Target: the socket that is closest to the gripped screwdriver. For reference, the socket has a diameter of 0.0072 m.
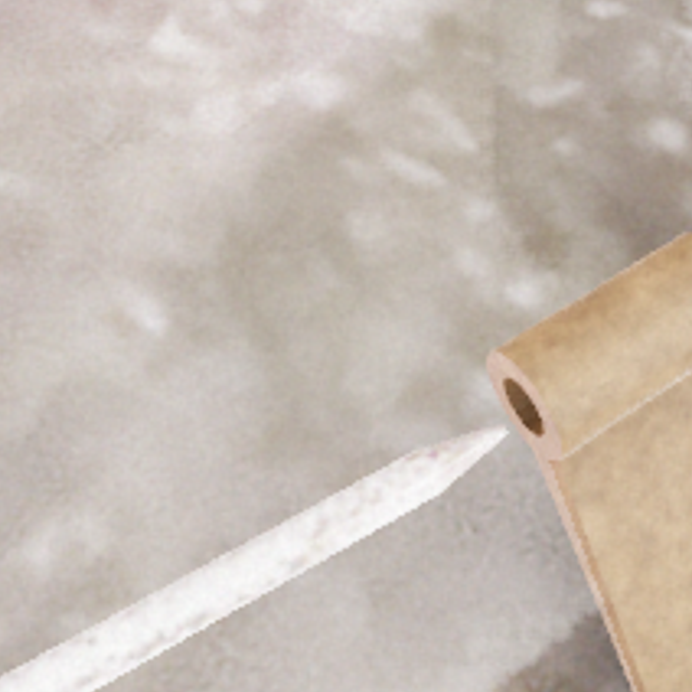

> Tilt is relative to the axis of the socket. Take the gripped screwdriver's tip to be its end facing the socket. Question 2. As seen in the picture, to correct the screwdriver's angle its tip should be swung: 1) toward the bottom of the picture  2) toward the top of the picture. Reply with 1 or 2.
2
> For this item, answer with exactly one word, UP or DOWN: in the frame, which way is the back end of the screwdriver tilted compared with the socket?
UP
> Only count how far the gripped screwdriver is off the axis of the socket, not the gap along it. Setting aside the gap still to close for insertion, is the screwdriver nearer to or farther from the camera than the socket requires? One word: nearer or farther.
nearer
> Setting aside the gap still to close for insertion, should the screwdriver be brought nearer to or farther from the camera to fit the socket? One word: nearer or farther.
farther
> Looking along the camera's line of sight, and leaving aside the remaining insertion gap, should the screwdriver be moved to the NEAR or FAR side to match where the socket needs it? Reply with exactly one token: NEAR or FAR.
FAR
